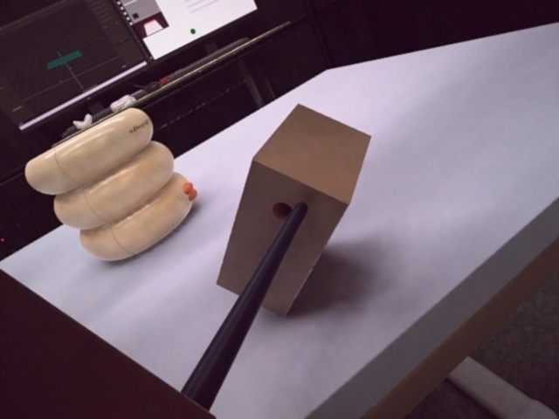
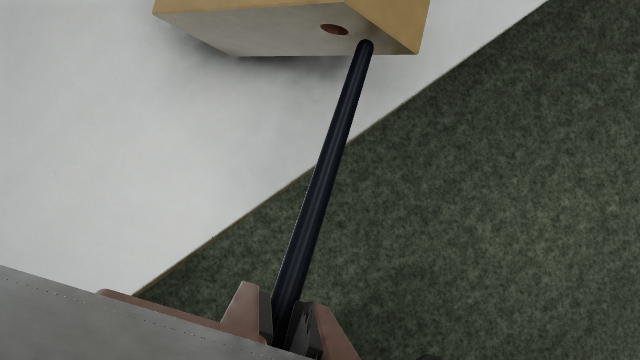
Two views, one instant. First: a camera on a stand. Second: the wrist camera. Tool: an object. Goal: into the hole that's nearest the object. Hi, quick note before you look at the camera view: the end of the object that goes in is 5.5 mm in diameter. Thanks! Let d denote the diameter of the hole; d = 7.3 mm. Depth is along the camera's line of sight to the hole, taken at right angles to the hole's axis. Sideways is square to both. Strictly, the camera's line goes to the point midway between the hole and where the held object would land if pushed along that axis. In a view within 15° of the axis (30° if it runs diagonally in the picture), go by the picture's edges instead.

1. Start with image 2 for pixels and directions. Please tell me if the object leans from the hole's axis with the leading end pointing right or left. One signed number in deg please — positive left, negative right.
-5
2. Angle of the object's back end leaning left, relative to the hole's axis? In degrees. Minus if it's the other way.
5
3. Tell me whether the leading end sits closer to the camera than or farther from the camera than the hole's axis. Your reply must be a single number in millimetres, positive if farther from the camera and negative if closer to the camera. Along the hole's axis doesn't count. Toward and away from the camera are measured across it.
-0.4
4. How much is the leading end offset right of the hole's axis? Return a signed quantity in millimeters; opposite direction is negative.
8.7
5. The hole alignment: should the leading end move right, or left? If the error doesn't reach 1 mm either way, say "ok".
Left
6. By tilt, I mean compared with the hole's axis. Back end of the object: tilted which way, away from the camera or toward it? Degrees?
Away from the camera, 2°
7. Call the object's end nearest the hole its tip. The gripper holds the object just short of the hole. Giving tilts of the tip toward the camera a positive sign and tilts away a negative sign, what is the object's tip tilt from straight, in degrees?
+2°
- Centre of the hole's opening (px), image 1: [282, 211]
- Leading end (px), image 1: [303, 204]
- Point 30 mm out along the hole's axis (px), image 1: [246, 275]
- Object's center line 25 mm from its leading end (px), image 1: [272, 260]
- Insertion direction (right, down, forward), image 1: [0.33, -0.57, 0.75]
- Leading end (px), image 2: [367, 40]
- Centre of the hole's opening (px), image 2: [334, 29]
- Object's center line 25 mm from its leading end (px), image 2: [337, 134]
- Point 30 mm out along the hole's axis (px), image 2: [307, 144]
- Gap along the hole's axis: 0.8 mm
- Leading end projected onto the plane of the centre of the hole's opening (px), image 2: [368, 36]
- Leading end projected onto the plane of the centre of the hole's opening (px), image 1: [304, 203]
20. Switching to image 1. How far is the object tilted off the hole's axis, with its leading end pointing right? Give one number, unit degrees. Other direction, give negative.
2
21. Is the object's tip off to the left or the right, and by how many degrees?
The right, 2°
